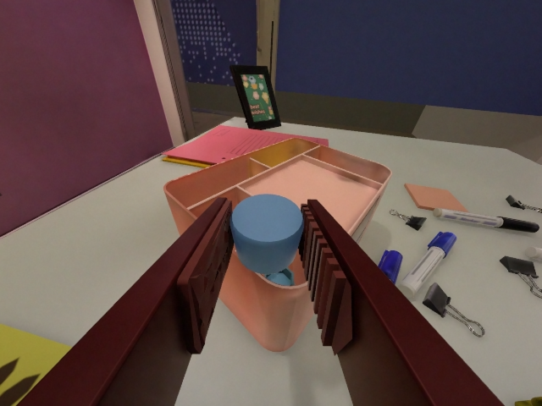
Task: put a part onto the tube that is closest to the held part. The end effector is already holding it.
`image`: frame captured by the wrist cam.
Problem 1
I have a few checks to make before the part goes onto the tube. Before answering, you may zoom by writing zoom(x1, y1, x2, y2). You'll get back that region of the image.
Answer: zoom(120, 166, 360, 406)
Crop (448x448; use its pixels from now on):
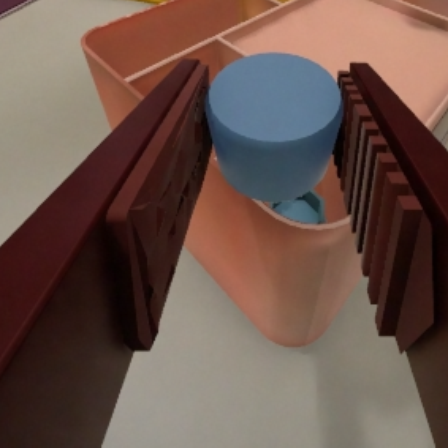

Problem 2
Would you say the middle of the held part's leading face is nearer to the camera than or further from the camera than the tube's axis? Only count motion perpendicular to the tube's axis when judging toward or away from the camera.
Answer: Nearer

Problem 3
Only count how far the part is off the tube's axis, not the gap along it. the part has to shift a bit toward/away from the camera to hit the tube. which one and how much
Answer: away, 14 mm
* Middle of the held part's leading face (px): x=273, y=156
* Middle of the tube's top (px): x=296, y=208

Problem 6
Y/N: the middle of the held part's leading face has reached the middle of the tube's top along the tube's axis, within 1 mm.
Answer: No
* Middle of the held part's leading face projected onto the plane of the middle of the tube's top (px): x=267, y=244
